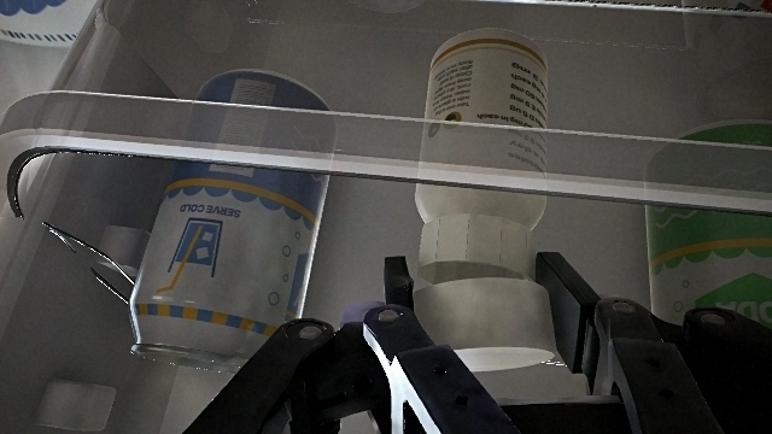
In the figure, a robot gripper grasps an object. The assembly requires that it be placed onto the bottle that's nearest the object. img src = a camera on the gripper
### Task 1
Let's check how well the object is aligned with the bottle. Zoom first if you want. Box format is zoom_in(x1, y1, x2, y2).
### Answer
zoom_in(320, 164, 590, 434)
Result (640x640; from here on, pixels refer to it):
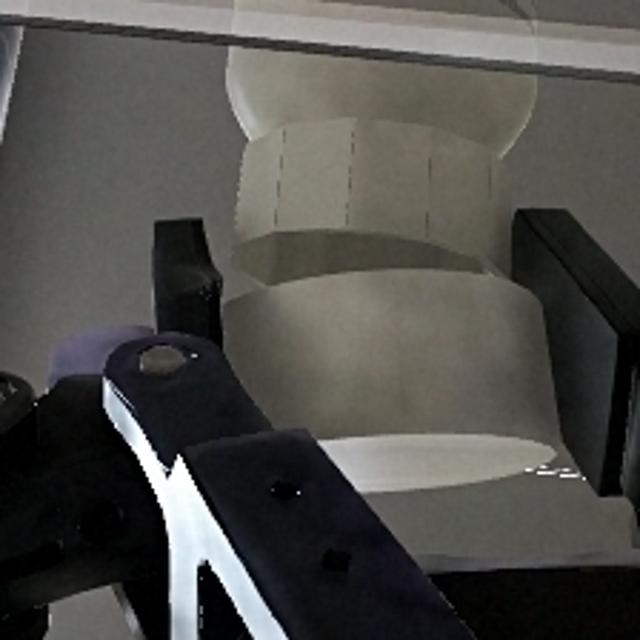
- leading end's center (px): [366, 322]
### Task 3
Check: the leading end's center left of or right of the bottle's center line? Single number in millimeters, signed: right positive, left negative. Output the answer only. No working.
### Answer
0.7
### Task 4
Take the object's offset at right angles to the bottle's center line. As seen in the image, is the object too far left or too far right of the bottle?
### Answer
Too far right
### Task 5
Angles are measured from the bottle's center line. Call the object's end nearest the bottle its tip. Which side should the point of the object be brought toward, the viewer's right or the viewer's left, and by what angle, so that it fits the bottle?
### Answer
The viewer's right, 9.9°
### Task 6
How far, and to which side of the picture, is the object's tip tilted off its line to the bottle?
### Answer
9.9° to the left
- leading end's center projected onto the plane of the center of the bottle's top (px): [370, 264]
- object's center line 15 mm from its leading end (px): [378, 438]
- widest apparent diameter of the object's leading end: 343 px
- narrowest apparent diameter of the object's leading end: 92 px
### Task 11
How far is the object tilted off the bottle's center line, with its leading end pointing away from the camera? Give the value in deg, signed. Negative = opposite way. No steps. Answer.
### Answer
1.7
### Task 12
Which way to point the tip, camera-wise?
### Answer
Toward the camera.
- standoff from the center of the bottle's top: 7.9 mm
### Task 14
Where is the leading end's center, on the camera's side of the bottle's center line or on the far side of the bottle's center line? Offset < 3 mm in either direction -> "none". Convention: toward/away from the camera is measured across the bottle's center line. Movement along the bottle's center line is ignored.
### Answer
camera's side
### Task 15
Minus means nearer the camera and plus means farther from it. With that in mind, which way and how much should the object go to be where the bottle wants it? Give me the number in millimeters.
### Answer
+5.4 mm
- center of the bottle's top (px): [365, 275]
